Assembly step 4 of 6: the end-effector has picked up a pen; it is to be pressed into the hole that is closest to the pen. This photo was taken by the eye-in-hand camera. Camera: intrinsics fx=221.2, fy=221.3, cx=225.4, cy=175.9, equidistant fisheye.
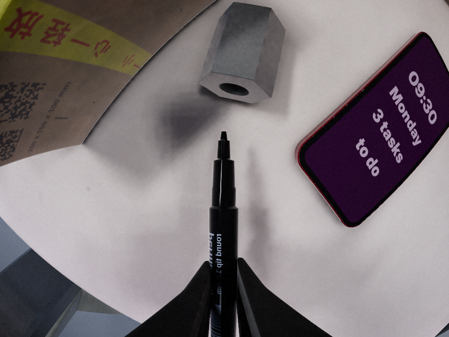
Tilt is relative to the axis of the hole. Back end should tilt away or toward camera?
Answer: away
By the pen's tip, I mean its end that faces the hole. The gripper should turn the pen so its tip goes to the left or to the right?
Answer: So the tip goes to the right.
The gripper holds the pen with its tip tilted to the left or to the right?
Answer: The tip is tilted to the left.
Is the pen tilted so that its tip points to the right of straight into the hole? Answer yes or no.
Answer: no
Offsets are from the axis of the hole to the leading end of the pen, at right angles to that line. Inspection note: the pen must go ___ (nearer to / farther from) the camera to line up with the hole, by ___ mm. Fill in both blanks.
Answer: Nearer to, 4 mm
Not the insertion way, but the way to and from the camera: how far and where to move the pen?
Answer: 4 mm closer to the camera
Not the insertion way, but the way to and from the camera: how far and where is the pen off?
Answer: 4 mm too far from the camera
